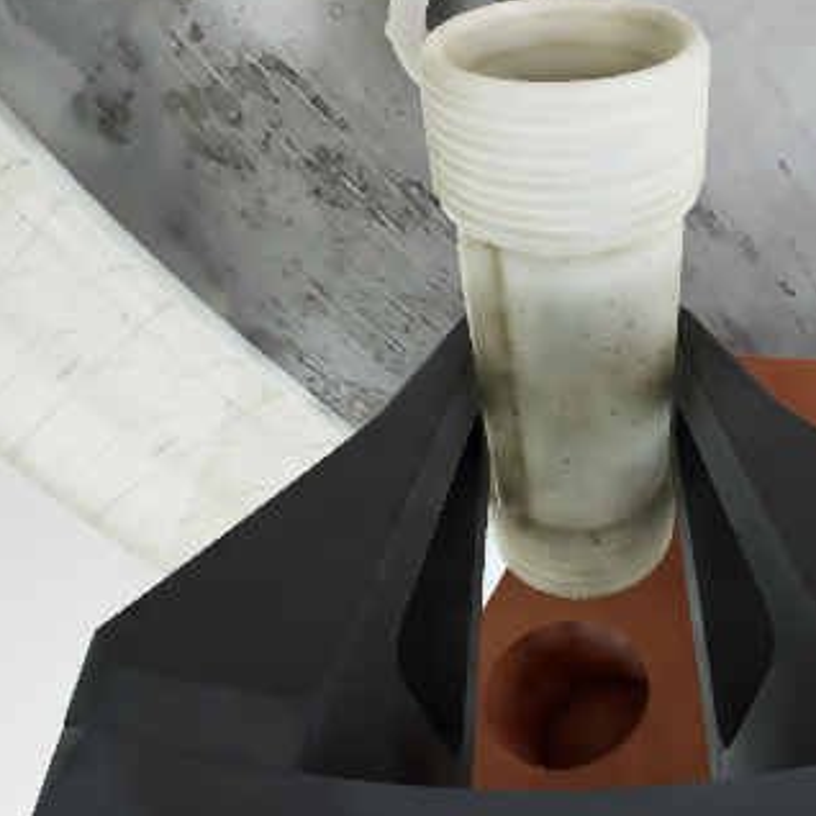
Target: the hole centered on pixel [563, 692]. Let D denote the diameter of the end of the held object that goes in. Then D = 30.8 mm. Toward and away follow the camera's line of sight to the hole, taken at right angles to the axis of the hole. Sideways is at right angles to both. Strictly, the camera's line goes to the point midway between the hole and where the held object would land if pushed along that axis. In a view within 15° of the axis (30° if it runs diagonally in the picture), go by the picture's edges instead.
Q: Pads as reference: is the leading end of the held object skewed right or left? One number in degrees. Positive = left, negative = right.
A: 0
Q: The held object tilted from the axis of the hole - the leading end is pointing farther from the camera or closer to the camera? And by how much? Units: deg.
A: 8° farther
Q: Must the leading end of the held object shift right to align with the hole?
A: No
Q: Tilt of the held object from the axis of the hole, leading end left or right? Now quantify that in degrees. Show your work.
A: Leading end at (582, 526)
50 mm back along its center line: (574, 309)
If it were straight, that would be at (472, 318)
The difference has a component of 86.1 px right
At about 7.57 px/mm, that's 86.1 / 7.57 = 11.4 mm
Its back end leans asin(11.4 / 50) = 13° that way, so its leading end points left
Answer: 13° left
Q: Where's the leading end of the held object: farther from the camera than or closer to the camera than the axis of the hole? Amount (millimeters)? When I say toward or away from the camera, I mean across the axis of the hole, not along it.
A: 8.0 mm farther
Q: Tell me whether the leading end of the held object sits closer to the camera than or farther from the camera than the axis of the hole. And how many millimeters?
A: 8.0 mm farther
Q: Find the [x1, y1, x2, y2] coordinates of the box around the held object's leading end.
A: [494, 460, 671, 602]
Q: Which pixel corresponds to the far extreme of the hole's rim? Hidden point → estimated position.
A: (525, 634)
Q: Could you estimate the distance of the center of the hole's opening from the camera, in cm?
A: 15.9 cm
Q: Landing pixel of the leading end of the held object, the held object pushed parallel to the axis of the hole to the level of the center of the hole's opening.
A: (630, 610)
